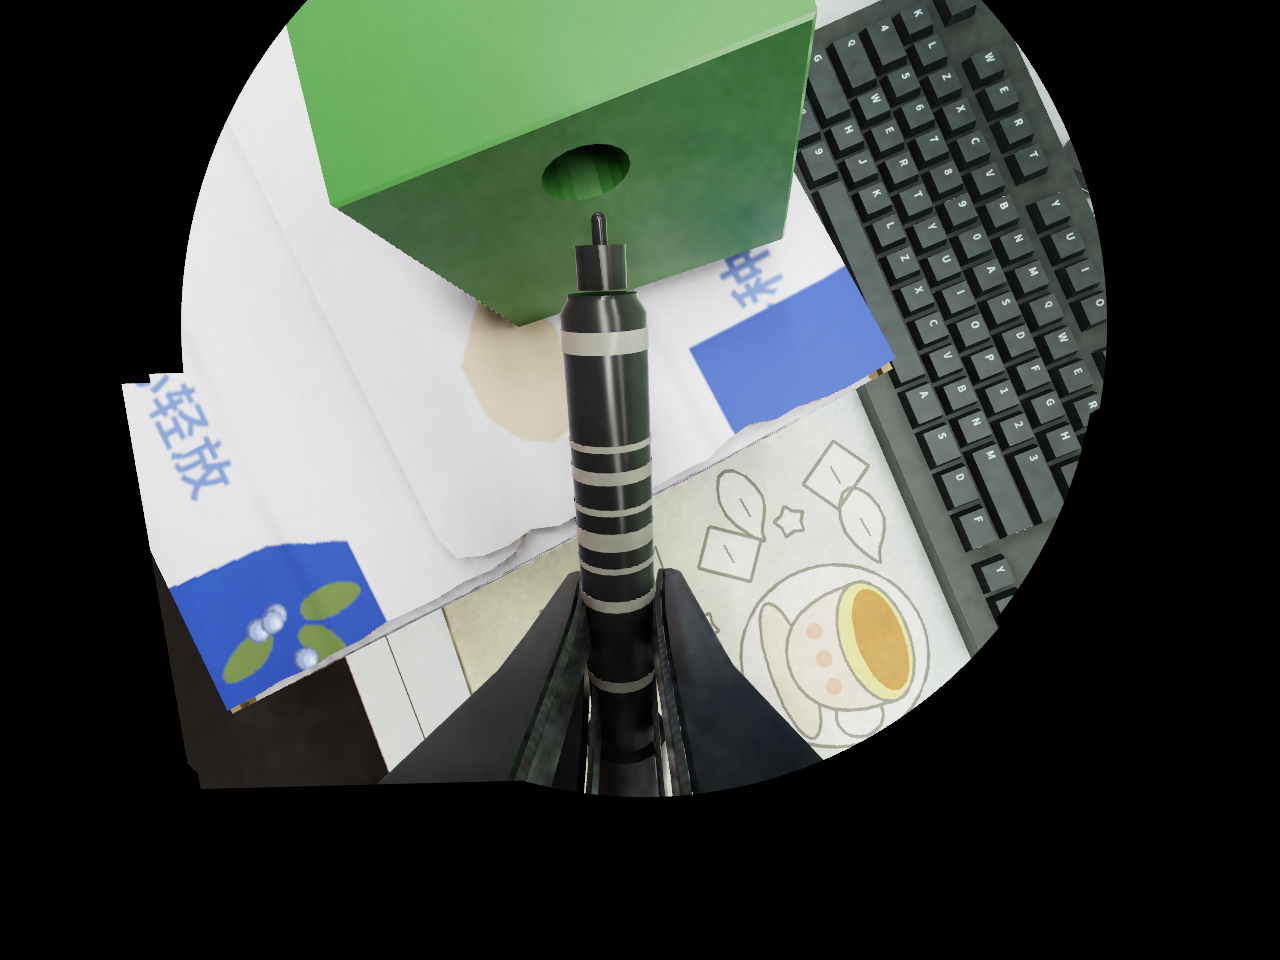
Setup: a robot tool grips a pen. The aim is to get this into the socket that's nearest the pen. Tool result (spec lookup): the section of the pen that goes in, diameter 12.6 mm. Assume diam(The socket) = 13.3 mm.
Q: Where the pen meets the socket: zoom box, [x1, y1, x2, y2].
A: [310, 0, 950, 640]
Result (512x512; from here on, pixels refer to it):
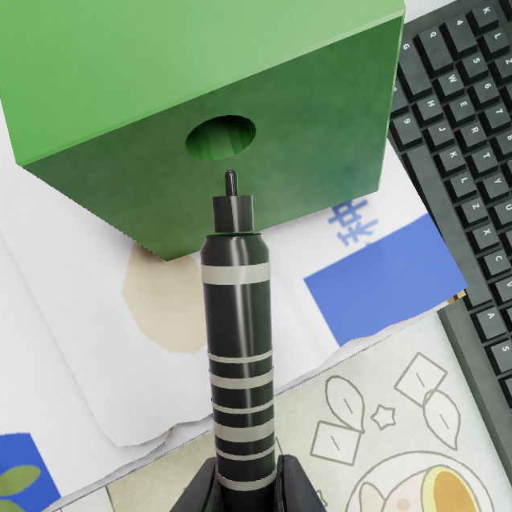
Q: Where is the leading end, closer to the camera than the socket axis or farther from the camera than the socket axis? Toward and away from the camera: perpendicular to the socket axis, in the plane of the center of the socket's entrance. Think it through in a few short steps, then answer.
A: Leading end at [230, 169], socket at [220, 139]
Gap along the axis ≈ 9.3 mm
Pushed straight in, it lands at [216, 116]
Its miss has a component of 22.6 px closer to the camera
Scale that way ≈ 3.39 px/mm
Offset = 22.6 / 3.39 = 6.7 mm
So: closer
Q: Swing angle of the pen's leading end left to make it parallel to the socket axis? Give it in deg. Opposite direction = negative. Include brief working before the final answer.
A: Leading end at [230, 169]
50 mm back along its center line: [245, 435]
If it were straight, that would be at [307, 460]
The difference has a component of 60.5 px left
At about 5.41 px/mm, that's 60.5 / 5.41 = 11.2 mm
Its back end leans asin(11.2 / 50) = 13° that way, so its leading end points right
So: 13
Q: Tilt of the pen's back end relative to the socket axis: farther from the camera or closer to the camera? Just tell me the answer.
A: farther
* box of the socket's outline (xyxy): [185, 115, 256, 160]
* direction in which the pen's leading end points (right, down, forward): [-0.03, -0.93, -0.36]
